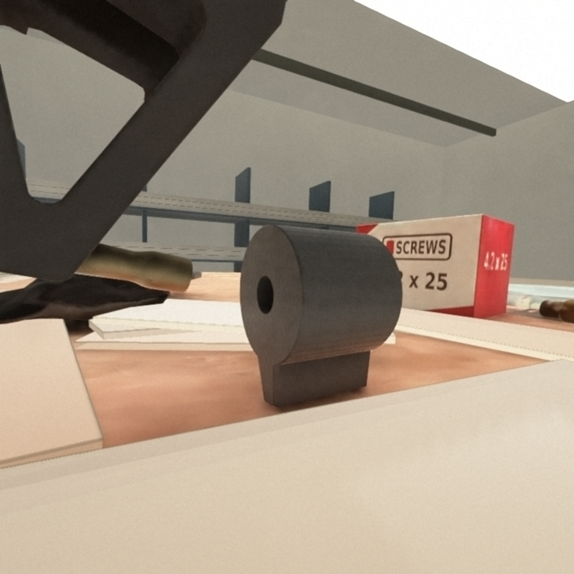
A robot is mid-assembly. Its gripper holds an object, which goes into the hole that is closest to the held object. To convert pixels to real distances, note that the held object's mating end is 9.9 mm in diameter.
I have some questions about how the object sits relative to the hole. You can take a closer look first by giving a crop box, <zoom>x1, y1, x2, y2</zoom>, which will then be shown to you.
<zoom>60, 150, 330, 420</zoom>
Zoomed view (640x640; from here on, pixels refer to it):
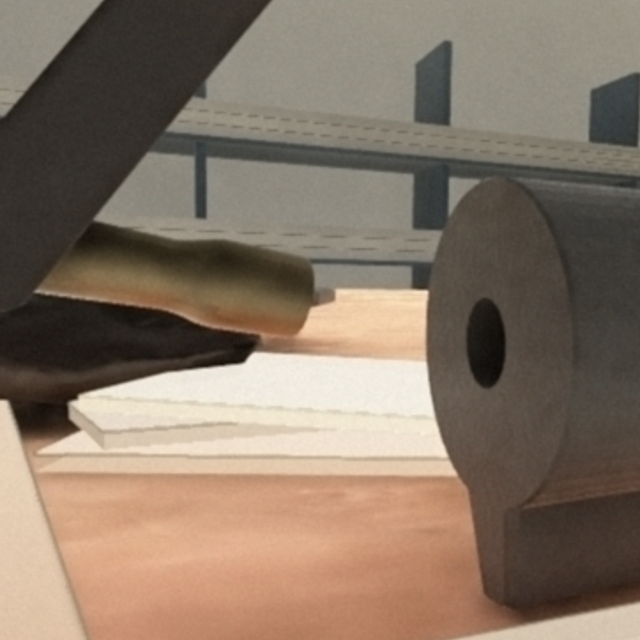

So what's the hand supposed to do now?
Swing the object's tail end 10° down in the image and 8° away from the camera, pivoting on its leading end. Move the object 6.1 mm down in the image and 1.2 mm toward the camera. Then slide it straight in.
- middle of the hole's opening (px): (485, 343)
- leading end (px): (300, 297)
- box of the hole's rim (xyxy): [466, 297, 506, 389]
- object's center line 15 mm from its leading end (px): (165, 273)
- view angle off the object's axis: 70°
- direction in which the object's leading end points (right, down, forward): [0.77, 0.15, 0.62]
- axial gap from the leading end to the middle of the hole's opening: 24.0 mm
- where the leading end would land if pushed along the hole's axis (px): (480, 298)
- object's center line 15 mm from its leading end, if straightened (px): (160, 297)
